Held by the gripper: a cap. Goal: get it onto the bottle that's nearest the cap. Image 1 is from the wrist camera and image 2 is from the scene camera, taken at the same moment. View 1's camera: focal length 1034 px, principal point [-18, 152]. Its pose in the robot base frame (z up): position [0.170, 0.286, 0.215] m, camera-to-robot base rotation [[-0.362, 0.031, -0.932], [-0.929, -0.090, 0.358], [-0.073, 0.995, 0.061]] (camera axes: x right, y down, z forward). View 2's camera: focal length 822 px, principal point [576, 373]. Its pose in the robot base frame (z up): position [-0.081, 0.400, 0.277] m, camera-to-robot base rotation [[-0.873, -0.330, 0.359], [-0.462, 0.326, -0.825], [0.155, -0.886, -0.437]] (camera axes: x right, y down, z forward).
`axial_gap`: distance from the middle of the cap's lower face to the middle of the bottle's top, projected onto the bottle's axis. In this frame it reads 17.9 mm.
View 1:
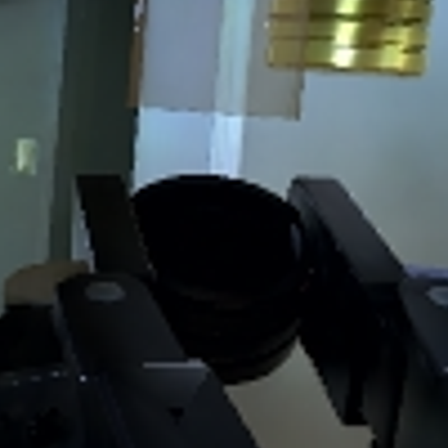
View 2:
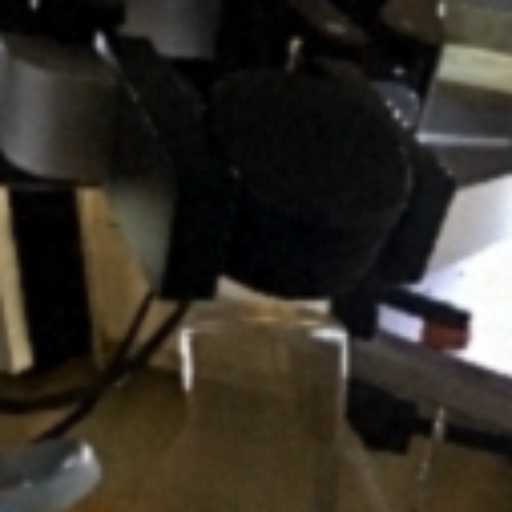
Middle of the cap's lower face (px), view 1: [215, 232]
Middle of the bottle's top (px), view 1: [211, 112]
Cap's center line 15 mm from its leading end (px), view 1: [203, 305]
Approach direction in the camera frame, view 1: [0.07, -1.00, -0.06]
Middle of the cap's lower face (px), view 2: [279, 225]
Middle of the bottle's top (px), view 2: [267, 332]
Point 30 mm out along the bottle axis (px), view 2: [265, 146]
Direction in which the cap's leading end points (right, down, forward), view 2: [-0.53, 0.53, 0.67]
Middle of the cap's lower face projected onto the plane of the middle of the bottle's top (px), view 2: [279, 329]
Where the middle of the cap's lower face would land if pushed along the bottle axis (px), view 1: [225, 113]

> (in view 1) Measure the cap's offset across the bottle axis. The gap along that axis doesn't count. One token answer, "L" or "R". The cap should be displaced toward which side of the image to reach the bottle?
L

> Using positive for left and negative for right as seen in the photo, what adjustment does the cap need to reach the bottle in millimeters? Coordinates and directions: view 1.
+2.0 mm

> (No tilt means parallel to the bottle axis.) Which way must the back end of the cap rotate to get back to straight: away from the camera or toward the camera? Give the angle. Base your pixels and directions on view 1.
Toward the camera, 32°

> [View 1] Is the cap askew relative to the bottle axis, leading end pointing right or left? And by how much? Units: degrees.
Right, 3 degrees

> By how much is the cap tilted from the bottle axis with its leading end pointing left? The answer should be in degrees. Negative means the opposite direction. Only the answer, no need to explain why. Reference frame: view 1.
-3
